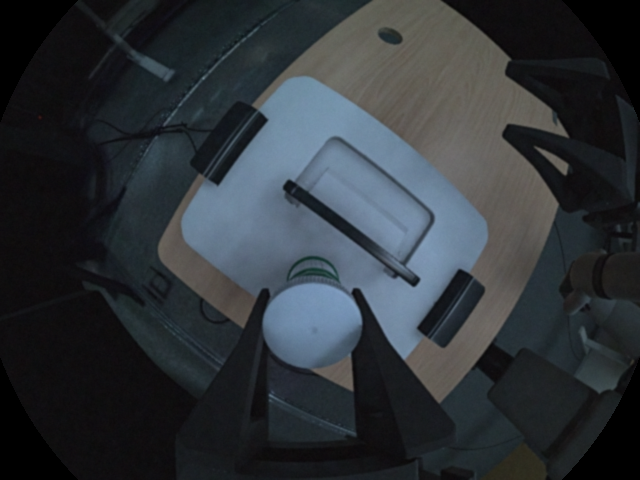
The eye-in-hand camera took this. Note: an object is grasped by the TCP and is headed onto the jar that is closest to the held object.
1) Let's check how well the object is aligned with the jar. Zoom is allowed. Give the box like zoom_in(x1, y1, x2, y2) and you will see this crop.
zoom_in(240, 220, 420, 400)
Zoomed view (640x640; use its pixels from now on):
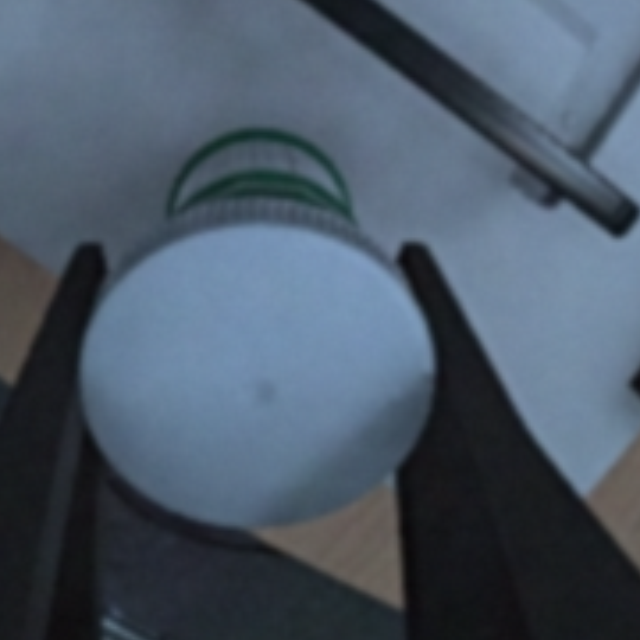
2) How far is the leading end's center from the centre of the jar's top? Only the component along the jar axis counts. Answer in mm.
28.2 mm
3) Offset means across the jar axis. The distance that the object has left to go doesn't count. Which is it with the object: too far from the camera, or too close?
Too close to the camera, 2.6 mm.
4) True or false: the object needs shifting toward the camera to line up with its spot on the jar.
False
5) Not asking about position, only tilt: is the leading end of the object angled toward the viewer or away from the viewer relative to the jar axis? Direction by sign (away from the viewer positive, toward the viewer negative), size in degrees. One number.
-3
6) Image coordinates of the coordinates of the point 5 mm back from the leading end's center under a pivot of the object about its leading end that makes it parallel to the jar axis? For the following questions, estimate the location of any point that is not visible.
[256, 373]
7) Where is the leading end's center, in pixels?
[255, 356]
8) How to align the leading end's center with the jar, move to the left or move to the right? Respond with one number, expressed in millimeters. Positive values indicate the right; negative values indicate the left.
1.6
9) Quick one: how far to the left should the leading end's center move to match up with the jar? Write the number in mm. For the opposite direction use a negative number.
-1.6
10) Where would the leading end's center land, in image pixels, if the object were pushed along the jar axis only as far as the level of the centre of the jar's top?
[253, 282]
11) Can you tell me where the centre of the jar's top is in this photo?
[264, 297]
